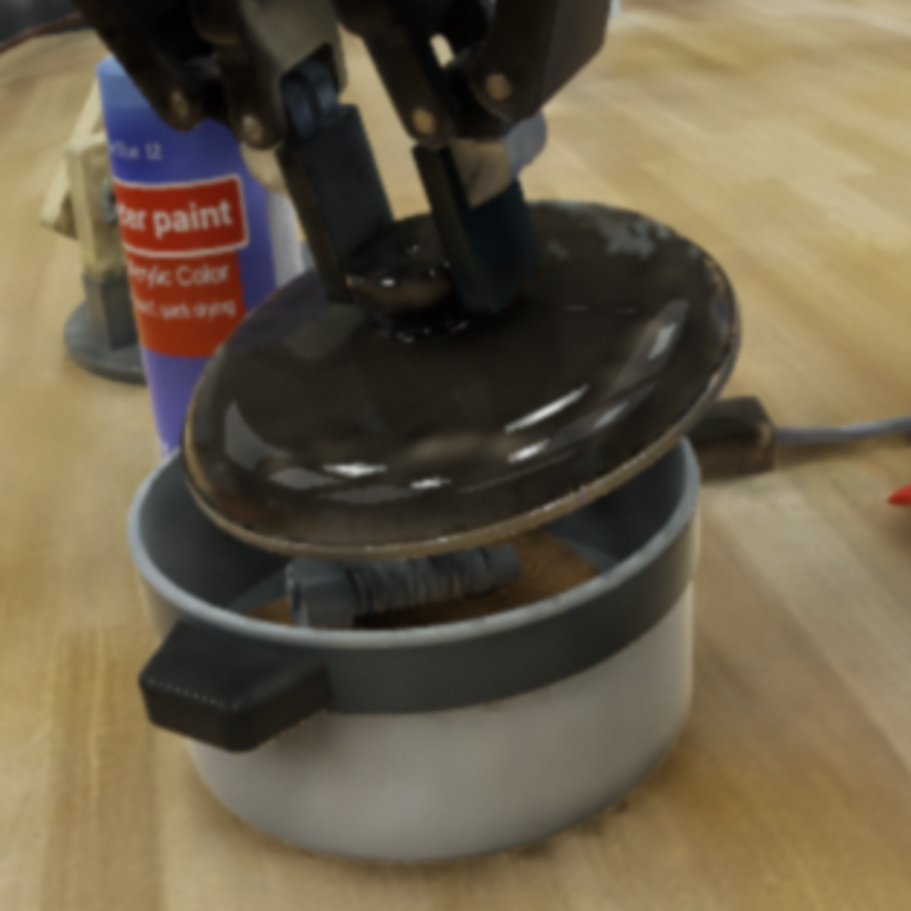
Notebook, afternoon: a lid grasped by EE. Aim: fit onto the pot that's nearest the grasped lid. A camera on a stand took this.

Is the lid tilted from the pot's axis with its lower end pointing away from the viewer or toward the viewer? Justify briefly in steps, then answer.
If it were straight, the lid would be seen about 67° from end-on
It's seen about 60° from end-on
Its top leans 67 - 60 = 7° toward the viewer, so its lower end points away from the viewer
Answer: away
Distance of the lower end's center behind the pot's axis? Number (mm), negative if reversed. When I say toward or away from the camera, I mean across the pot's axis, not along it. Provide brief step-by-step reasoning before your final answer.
Lower end at (456, 373), pot at (410, 477)
Gap along the axis ≈ 20.5 mm
Pushed straight on, it lands at (465, 458)
Its miss has a component of 13.3 px away from the viewer
Scale that way ≈ 2.05 px/mm
Offset = 13.3 / 2.05 = 6.5 mm
Answer: +6.5
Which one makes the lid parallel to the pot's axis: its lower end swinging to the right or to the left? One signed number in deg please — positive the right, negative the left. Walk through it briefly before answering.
Lower end at (456, 373)
30 mm back along its center line: (417, 254)
If it were straight, that would be at (444, 241)
The difference has a component of 28.5 px to the left
At about 4.83 px/mm, that's 28.5 / 4.83 = 5.9 mm
Its top leans asin(5.9 / 30) = 11° that way, so its lower end points to the right
Answer: -11
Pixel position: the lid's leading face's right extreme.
(735, 295)
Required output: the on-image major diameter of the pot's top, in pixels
575
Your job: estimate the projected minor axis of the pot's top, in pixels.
265
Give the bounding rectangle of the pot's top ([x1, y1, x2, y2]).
[130, 364, 700, 637]
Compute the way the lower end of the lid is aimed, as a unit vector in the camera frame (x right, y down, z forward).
[0.24, 0.82, 0.52]
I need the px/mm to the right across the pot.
4.6
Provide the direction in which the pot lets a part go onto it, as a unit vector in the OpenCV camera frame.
[0.06, 0.92, 0.40]
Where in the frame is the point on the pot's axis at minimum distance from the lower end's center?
(400, 392)
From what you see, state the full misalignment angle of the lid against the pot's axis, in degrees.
13
